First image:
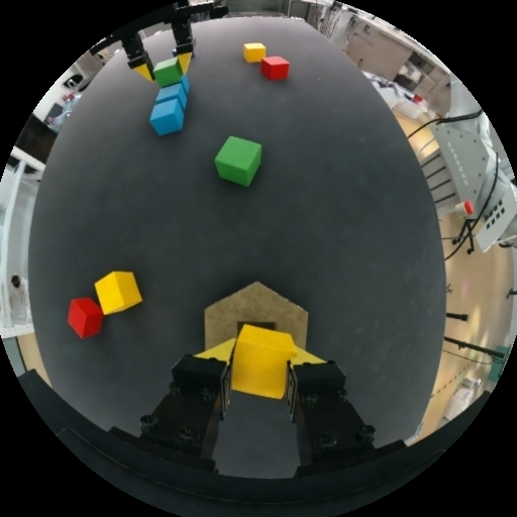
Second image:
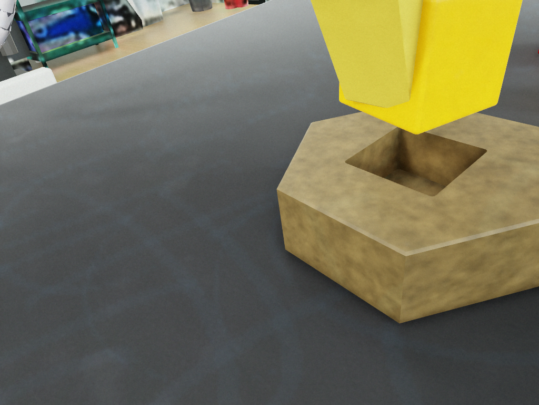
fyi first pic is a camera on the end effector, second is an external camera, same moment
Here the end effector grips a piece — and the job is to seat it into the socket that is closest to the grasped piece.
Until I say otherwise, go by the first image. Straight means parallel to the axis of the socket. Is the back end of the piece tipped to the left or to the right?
left
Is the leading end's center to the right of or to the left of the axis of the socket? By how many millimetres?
right, 3.8 mm
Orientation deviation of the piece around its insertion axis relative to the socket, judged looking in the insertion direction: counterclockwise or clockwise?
clockwise
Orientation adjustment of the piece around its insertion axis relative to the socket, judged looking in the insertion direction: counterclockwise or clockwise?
counterclockwise
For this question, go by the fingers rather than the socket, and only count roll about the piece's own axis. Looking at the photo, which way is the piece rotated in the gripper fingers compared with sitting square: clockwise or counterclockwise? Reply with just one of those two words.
clockwise
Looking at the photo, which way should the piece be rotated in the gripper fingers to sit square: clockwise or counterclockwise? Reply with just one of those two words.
counterclockwise
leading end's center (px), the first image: x=262, y=350
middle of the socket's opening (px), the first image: x=255, y=341
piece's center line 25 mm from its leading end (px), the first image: x=260, y=368
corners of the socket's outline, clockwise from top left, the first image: x=235, y=320, x=277, y=322, x=275, y=359, x=234, y=358
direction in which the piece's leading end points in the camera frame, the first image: [0.04, 0.10, 0.99]
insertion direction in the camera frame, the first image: [-0.03, 0.09, 1.00]
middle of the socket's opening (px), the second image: x=414, y=156
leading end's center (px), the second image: x=414, y=104
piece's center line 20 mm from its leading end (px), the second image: x=423, y=27
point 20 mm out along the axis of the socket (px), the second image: x=420, y=94
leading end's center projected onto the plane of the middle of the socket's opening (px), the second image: x=409, y=162
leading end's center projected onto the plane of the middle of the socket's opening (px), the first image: x=260, y=340
